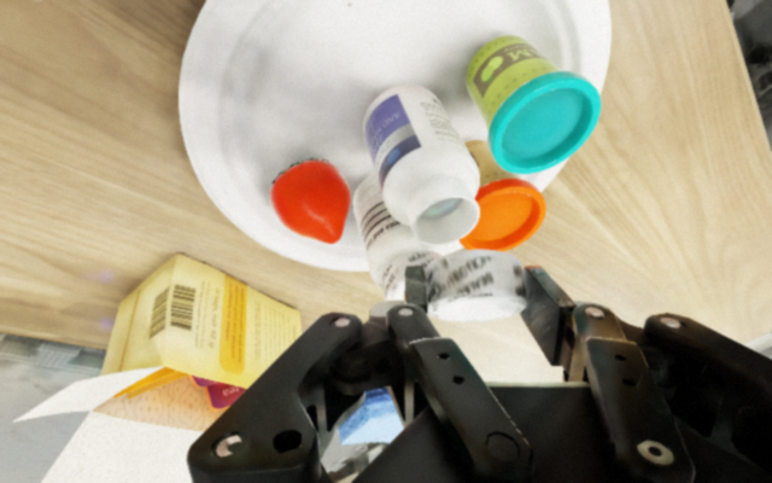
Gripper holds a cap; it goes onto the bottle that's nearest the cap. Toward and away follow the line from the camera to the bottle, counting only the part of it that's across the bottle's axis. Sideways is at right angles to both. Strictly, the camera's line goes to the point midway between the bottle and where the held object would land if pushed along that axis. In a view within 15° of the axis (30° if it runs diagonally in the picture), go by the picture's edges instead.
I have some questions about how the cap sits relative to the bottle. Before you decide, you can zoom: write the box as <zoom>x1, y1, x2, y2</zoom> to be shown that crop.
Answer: <zoom>370, 130, 560, 320</zoom>
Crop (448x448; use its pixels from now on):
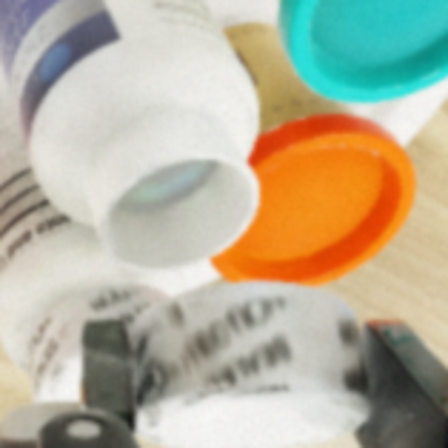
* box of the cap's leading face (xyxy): [128, 278, 355, 360]
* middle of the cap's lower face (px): (239, 323)
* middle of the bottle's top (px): (179, 217)
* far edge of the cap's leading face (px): (260, 358)
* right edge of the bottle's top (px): (259, 182)
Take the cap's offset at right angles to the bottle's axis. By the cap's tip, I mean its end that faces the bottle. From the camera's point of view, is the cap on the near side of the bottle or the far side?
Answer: The far side.
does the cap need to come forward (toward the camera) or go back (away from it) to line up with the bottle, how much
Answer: forward, 3.1 mm
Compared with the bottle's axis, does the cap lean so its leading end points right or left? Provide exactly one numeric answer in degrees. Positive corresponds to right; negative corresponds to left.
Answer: 17
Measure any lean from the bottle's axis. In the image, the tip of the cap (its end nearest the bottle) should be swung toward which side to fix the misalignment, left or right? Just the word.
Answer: left
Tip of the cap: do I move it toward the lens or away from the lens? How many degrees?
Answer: Away from the lens, 12°
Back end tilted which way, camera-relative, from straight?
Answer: Away from the camera.
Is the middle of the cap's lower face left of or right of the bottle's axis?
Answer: right
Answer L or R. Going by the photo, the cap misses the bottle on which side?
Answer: R
